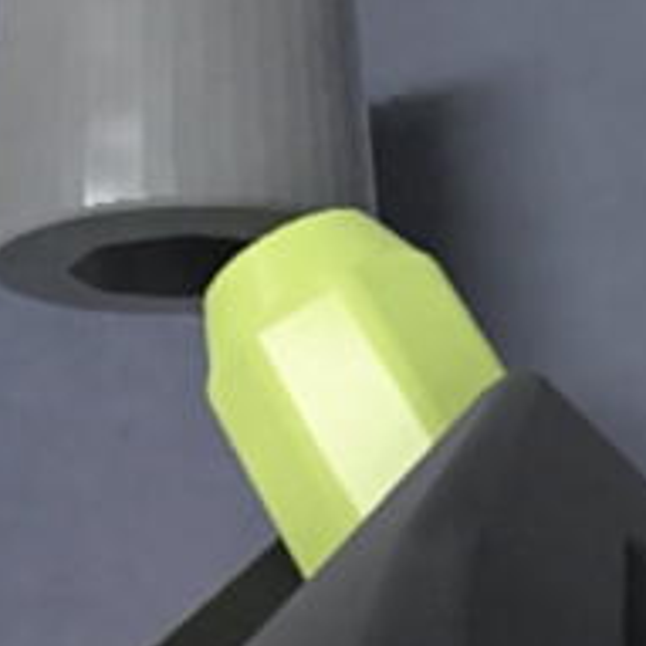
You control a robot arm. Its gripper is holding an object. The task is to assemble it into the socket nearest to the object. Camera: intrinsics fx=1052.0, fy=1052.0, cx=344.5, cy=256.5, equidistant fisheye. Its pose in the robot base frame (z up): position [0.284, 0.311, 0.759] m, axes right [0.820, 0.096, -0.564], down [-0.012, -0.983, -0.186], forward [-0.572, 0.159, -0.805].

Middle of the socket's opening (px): [182, 269]
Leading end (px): [286, 264]
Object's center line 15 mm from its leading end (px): [389, 439]
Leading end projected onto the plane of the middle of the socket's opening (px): [283, 214]
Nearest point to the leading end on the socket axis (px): [184, 313]
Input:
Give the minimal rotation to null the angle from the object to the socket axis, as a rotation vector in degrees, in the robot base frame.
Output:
[-8, -2, -25]
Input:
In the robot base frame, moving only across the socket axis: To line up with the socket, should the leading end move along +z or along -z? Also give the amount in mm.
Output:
-z, 5 mm
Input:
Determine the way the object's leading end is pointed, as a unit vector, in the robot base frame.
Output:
[-0.59, 0.79, 0.13]
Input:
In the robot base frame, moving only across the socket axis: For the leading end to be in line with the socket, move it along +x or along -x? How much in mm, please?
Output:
-x, 15 mm
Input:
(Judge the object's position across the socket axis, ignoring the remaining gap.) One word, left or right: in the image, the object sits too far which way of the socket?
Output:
right
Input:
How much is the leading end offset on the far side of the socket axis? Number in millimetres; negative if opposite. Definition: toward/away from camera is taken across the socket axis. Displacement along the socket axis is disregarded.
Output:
-14
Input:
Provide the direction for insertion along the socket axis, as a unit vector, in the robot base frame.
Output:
[-0.21, 0.98, 0.00]
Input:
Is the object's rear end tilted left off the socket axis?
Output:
No
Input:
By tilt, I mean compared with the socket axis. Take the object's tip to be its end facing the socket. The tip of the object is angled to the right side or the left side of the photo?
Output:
It is angled to the left side.
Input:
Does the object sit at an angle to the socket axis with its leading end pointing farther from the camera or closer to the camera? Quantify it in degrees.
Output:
Farther, 10 degrees
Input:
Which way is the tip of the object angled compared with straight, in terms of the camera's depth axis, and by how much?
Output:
Away from the camera, 10°
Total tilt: 26 degrees
